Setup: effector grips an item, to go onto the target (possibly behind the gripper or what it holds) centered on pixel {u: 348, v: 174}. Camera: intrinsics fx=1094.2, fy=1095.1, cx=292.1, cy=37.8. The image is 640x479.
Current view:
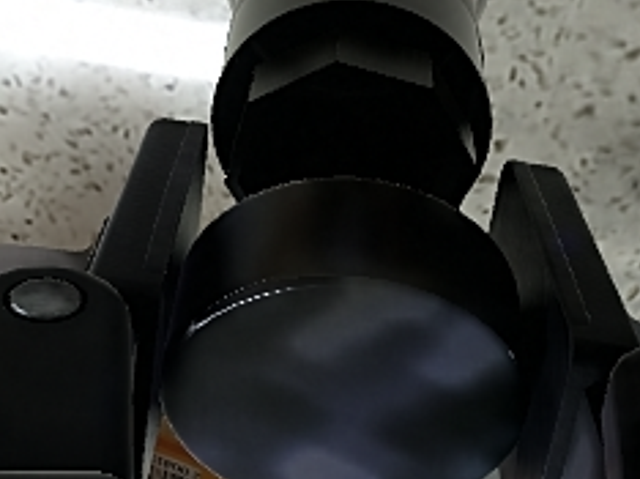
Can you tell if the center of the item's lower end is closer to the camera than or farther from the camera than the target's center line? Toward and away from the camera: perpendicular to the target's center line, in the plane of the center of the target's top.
farther
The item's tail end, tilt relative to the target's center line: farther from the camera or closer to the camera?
farther
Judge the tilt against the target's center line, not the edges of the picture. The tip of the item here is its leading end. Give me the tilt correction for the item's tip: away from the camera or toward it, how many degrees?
Away from the camera, 9°
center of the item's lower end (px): (346, 301)
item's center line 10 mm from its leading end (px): (343, 386)
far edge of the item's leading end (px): (342, 410)
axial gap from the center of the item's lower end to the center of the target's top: 15.9 mm
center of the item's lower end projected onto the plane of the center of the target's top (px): (349, 208)
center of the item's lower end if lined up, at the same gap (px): (344, 264)
